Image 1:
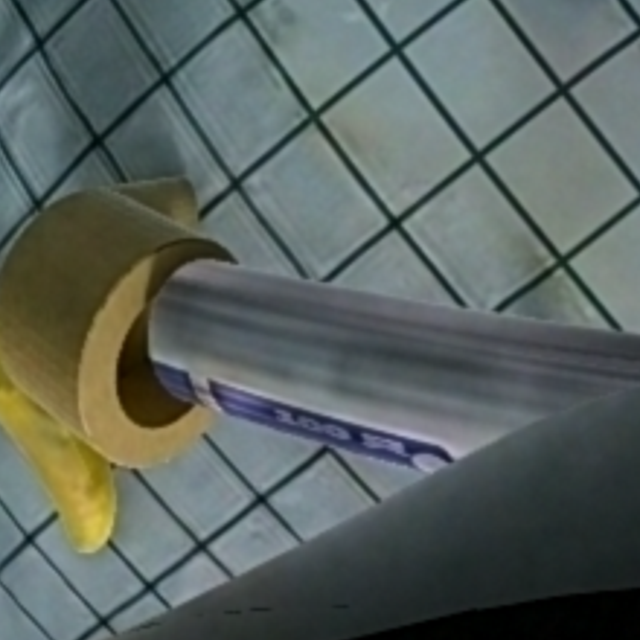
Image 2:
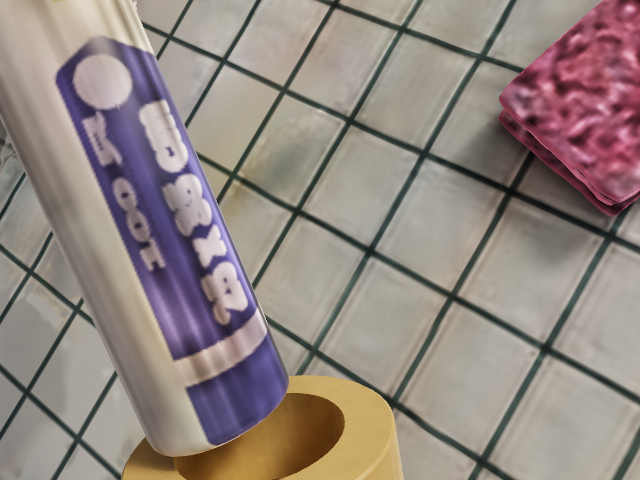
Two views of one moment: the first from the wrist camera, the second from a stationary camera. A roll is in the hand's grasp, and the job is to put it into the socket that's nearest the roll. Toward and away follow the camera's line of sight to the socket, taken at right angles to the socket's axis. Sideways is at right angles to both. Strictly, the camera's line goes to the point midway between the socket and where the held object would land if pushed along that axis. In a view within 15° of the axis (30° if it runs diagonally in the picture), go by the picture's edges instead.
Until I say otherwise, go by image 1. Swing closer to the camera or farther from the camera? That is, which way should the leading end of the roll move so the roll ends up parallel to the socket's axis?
Closer
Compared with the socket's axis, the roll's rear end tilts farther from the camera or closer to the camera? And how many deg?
7° closer
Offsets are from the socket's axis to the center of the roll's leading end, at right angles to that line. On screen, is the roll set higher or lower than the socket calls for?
higher
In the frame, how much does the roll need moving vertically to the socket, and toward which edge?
10 mm, toward the bottom edge
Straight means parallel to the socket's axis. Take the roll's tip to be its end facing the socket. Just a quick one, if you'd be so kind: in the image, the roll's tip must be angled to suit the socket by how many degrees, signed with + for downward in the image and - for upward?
-10°
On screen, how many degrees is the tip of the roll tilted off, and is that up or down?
10°, down
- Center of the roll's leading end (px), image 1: [193, 328]
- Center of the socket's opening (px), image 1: [172, 357]
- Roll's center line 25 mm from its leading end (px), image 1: [261, 347]
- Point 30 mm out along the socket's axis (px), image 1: [253, 404]
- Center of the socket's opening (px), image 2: [260, 433]
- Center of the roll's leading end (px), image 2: [225, 415]
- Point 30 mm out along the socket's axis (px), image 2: [238, 320]
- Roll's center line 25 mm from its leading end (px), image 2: [188, 329]
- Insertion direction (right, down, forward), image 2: [0.16, 0.98, 0.15]
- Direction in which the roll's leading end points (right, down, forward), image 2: [0.36, 0.92, 0.12]
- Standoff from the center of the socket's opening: 4 mm
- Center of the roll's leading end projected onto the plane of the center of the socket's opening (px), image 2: [228, 429]
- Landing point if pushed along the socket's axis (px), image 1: [183, 323]
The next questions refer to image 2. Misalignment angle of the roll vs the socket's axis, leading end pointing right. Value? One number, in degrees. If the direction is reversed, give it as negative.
11
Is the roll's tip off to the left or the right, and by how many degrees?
The right, 11°
